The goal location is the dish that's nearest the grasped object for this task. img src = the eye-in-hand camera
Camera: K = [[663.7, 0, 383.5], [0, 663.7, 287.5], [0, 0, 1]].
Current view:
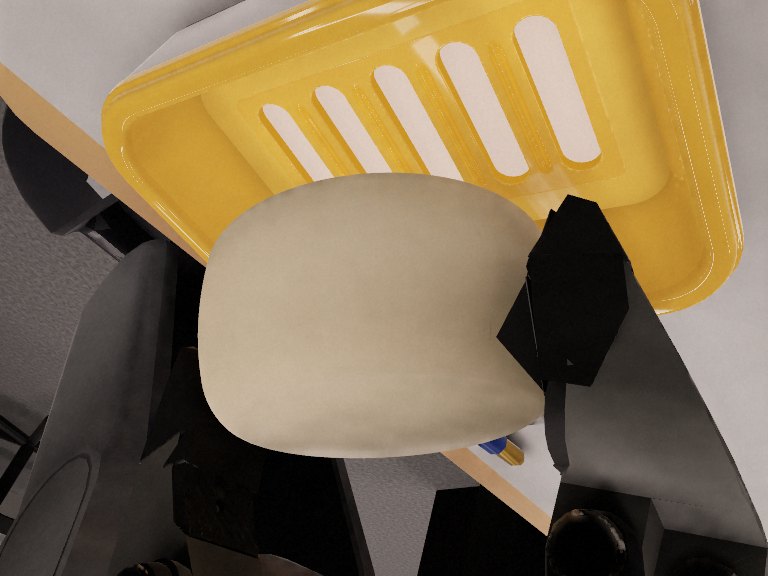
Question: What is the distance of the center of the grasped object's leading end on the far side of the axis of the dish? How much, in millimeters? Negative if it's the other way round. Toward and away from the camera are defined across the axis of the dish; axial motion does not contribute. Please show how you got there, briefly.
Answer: Leading end at x=378, y=262, dish at x=393, y=213
Gap along the axis ≈ 17.8 mm
Pushed straight in, it lands at x=400, y=201
Its miss has a component of 14.0 px toward the camera
Scale that way ≈ 3.07 px/mm
Offset = 14.0 / 3.07 = 4.6 mm
Final answer: -4.6

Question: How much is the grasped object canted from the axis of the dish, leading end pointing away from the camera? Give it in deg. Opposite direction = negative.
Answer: -6

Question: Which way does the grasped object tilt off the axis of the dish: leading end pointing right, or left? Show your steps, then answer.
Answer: Leading end at x=378, y=262
30 mm back along its center line: x=386, y=408
If it were straight, that would be at x=332, y=392
The difference has a component of 57.1 px right
At about 5.61 px/mm, that's 57.1 / 5.61 = 10.2 mm
Its rear end leans asin(10.2 / 30) = 20° that way, so its leading end points left
Final answer: Left

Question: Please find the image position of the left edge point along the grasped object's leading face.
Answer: x=214, y=256

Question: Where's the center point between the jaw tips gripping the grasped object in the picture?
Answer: x=385, y=298

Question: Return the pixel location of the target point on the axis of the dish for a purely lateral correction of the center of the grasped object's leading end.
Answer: x=372, y=274
